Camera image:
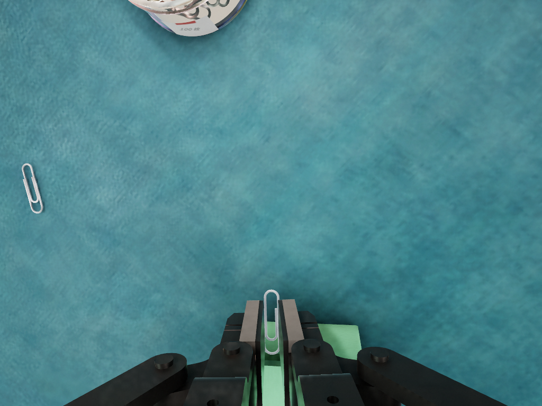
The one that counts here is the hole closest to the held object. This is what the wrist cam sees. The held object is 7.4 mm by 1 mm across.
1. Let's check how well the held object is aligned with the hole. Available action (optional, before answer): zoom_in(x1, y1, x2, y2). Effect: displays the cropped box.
zoom_in(210, 270, 320, 380)
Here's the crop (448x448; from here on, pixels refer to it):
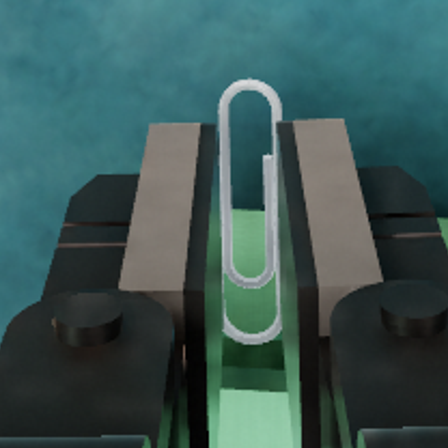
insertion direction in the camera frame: [0.03, 0.99, 0.10]
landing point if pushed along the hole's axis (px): [251, 352]

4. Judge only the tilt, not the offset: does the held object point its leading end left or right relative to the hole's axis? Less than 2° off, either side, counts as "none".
none

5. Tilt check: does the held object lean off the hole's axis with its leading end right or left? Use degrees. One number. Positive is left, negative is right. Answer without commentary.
0

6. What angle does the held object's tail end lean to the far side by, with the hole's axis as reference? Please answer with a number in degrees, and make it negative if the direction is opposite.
-1
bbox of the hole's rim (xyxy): [189, 335, 316, 371]
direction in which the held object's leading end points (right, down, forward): [0.03, 0.99, 0.11]
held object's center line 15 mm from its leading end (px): [247, 203]

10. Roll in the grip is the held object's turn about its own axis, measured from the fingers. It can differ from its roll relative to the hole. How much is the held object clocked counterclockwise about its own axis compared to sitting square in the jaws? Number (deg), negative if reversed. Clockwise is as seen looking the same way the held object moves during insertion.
-8
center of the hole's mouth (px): [253, 353]
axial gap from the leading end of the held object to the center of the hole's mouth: 0.9 mm
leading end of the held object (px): [251, 343]
